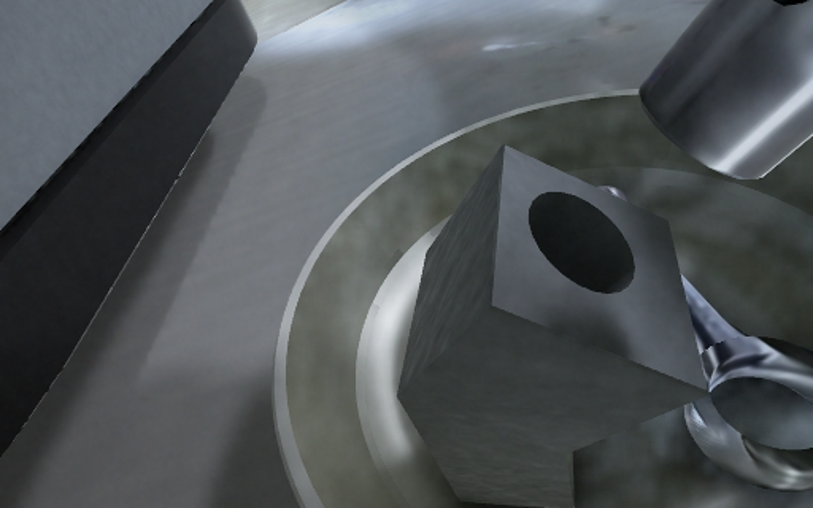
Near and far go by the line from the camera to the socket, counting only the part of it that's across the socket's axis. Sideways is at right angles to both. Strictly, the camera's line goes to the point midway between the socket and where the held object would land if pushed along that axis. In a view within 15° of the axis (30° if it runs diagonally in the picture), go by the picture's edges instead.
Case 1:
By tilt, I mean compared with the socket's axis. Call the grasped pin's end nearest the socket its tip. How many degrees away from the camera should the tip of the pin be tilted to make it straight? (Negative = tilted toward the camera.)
3°
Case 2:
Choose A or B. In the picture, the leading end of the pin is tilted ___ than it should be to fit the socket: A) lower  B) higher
A
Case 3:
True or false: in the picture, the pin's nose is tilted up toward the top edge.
False
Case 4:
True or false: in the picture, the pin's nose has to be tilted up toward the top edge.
True
